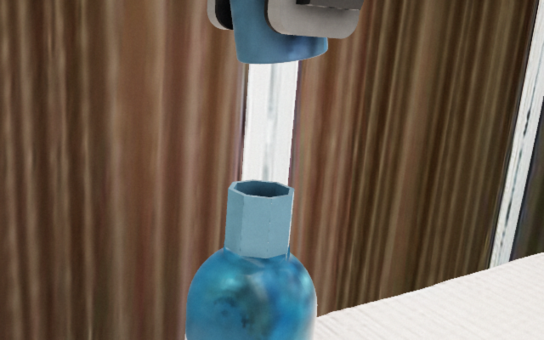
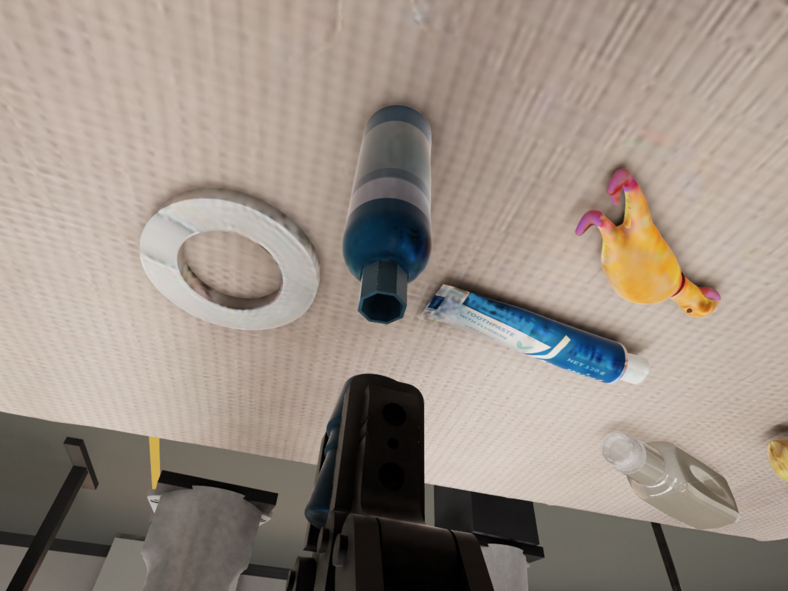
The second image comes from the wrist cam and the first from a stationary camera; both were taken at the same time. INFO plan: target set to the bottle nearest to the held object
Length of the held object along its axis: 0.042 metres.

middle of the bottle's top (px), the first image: (261, 188)
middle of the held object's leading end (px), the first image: (282, 55)
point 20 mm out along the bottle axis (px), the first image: (267, 117)
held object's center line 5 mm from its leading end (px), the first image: (280, 36)
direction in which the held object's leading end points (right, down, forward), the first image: [0.11, 0.93, 0.34]
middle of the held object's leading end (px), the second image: (379, 395)
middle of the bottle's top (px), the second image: (381, 308)
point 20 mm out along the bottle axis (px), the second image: (378, 350)
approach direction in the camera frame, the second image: [0.04, -0.72, 0.69]
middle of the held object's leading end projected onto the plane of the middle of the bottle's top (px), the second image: (385, 312)
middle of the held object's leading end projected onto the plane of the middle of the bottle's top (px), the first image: (271, 189)
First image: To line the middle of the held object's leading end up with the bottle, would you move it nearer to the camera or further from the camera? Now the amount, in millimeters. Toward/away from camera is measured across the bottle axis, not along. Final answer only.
further, 0.4 mm
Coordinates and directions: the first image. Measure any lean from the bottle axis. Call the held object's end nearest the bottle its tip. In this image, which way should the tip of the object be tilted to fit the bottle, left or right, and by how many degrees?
Left, 11 degrees
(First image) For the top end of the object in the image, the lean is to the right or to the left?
left
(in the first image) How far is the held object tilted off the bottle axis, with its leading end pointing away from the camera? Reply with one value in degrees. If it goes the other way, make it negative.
6
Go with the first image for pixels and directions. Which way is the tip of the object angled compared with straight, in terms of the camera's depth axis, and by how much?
Away from the camera, 6°
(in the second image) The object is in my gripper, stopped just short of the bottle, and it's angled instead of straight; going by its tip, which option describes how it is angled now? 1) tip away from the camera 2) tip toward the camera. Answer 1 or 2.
1
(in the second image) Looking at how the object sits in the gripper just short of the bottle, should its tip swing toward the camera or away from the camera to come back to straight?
Its tip should swing 4° toward the camera.
